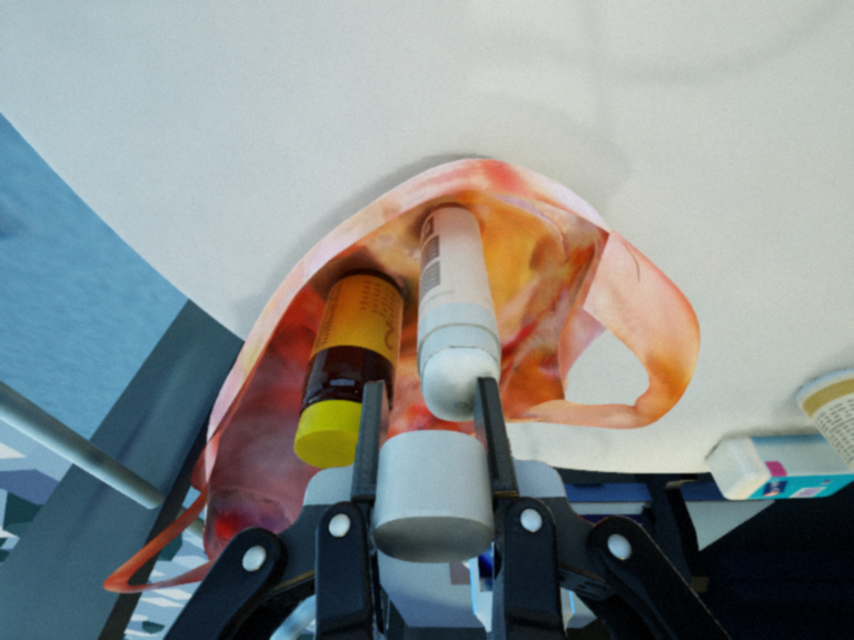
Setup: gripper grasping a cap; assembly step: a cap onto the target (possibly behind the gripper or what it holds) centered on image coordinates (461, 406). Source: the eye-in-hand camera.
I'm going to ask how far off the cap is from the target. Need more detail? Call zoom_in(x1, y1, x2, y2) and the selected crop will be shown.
zoom_in(290, 350, 520, 580)
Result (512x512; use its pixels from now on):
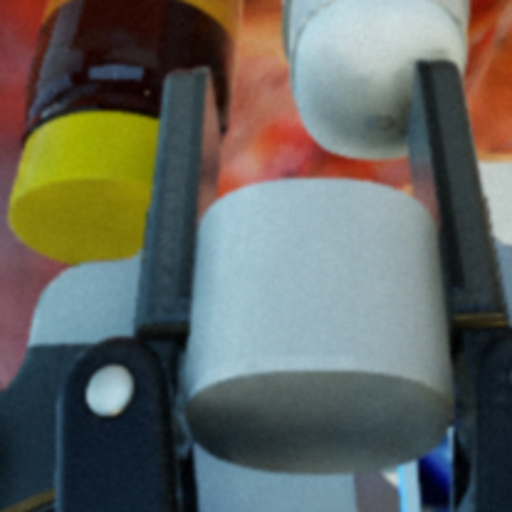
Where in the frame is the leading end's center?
(317, 257)
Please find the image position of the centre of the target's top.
(380, 126)
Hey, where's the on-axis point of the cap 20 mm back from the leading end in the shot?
(318, 424)
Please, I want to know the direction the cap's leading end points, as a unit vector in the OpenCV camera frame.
[0.00, -0.71, 0.70]
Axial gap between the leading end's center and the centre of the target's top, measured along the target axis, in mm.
22 mm
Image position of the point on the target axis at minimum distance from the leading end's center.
(388, 265)
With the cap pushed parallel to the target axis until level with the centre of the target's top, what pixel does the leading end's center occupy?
(317, 117)
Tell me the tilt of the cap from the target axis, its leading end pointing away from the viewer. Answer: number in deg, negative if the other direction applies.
-1
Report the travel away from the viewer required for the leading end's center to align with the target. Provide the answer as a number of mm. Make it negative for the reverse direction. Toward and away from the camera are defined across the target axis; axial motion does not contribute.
3
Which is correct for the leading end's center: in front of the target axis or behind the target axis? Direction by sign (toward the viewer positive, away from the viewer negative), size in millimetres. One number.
3
